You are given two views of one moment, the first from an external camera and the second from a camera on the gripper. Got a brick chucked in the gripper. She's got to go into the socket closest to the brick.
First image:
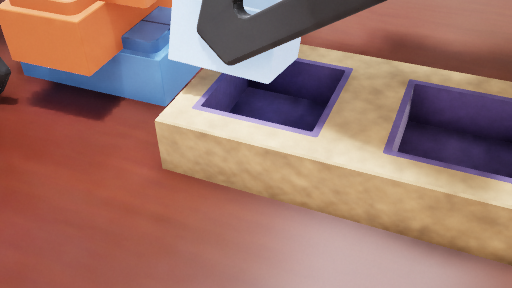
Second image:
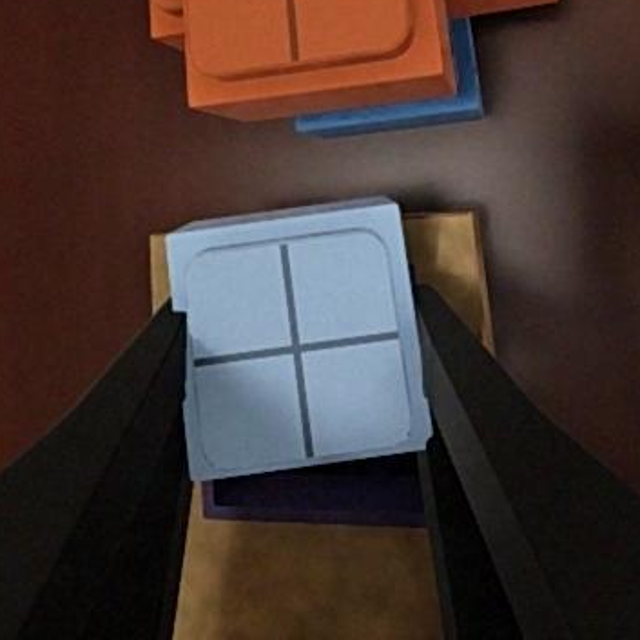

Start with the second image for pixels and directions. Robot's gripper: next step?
Tilt the brick's rear end 16° to the left and 2° toward the top of the picture, pivoting on its leading end. Twist it 3° clockwise, as seen from its rear end. Move the brick 14.0 mm toward the bottom of the picture. Then slide it straight in.
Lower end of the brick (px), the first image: (236, 58)
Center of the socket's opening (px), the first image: (276, 87)
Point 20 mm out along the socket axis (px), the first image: (276, 28)
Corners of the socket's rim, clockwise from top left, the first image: (247, 51), (346, 70), (312, 132), (200, 106)
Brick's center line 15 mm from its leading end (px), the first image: (242, 10)
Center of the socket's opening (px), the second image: (307, 392)
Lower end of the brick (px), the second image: (299, 309)
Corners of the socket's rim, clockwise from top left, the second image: (203, 286), (402, 276), (426, 513), (213, 506)
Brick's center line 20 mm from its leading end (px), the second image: (296, 341)
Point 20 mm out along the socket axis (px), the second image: (267, 432)
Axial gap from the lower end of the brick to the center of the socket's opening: 6.5 mm
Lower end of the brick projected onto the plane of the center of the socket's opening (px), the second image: (310, 302)
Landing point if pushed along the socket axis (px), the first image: (237, 76)
